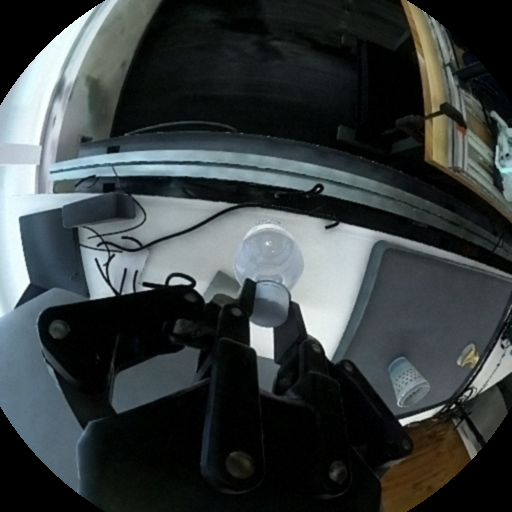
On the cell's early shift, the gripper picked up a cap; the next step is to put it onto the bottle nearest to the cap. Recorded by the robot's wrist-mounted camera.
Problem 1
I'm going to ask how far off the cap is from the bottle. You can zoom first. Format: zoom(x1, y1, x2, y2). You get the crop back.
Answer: zoom(200, 240, 300, 340)
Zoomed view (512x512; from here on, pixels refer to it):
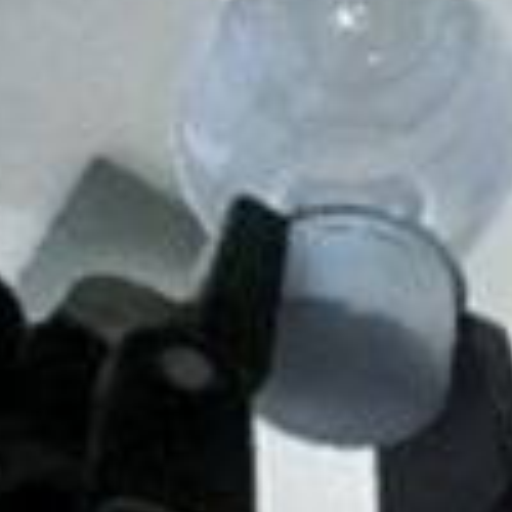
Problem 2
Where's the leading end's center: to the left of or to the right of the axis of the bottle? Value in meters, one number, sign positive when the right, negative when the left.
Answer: 0.0003
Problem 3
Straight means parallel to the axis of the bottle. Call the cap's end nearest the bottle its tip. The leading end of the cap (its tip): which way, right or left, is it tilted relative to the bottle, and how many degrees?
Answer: Right, 9°
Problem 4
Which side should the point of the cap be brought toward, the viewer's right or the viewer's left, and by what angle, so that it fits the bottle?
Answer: The viewer's left, 9°
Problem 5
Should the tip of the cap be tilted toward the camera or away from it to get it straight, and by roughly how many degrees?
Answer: Away from the camera, 16°
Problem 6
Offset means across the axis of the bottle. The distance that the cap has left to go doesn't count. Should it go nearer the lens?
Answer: No
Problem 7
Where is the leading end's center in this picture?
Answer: [355, 284]
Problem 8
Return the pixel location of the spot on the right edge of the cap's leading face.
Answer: [467, 294]
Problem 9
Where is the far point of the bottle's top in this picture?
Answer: [353, 271]
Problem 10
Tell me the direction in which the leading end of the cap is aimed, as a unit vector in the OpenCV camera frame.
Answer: [0.20, -0.52, 0.83]
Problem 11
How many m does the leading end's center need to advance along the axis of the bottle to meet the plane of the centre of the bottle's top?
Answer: 0.0316 m
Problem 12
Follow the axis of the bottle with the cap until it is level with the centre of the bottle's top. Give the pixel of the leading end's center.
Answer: [354, 190]
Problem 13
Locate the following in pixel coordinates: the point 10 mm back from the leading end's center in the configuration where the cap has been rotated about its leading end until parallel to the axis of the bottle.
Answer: [355, 323]
